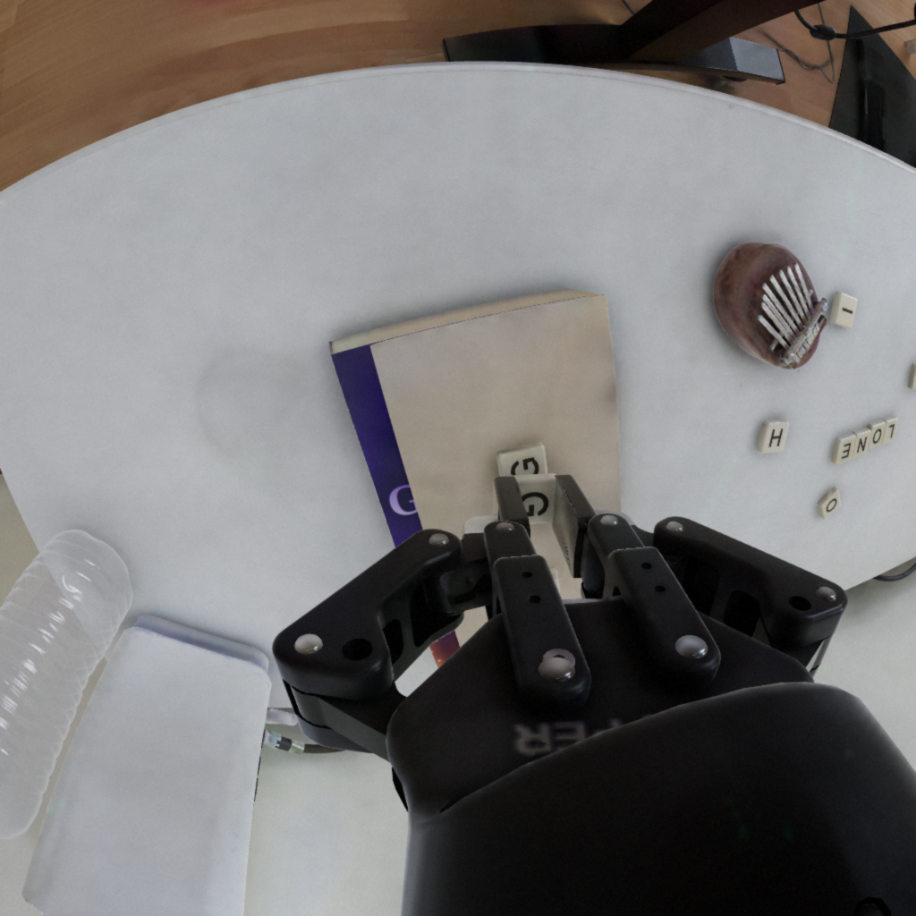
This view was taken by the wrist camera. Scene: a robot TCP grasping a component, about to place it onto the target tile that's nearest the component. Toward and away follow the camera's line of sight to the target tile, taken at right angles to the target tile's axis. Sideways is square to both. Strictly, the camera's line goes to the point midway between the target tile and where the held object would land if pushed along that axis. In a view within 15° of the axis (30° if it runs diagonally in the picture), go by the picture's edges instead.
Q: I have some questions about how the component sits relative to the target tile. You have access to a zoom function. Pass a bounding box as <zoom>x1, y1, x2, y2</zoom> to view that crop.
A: <zoom>480, 430, 590, 540</zoom>
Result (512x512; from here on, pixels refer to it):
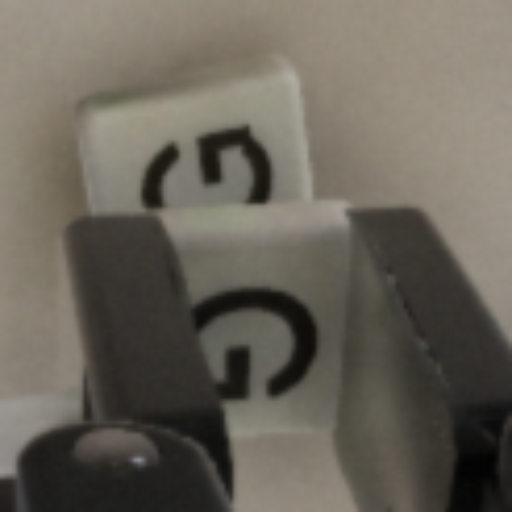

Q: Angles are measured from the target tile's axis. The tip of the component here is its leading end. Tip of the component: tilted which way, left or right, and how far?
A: 5° to the right

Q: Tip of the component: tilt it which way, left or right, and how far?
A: 5° to the left

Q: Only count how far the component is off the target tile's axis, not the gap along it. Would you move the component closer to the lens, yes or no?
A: Yes

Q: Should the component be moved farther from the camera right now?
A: No

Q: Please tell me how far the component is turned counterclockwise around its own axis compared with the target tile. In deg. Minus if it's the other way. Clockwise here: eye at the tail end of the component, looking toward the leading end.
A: -8

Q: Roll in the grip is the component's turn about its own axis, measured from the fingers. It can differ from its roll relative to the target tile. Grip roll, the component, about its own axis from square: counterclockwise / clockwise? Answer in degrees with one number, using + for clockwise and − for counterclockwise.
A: -1

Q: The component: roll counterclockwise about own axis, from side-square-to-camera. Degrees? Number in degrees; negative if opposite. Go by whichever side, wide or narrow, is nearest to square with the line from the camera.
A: -16

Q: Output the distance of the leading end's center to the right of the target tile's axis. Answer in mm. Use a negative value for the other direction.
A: -2.1
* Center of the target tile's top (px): (204,191)
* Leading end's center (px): (233,307)
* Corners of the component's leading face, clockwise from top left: (115,210), (355,196), (343,398), (114,414)
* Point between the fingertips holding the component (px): (237,331)
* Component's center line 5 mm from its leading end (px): (243,340)
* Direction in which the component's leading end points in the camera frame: [-0.02, -0.45, 0.89]
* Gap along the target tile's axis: 14.7 mm
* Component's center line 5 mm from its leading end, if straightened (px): (248,340)
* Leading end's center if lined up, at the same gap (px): (247,277)
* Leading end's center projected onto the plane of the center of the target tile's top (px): (192,221)
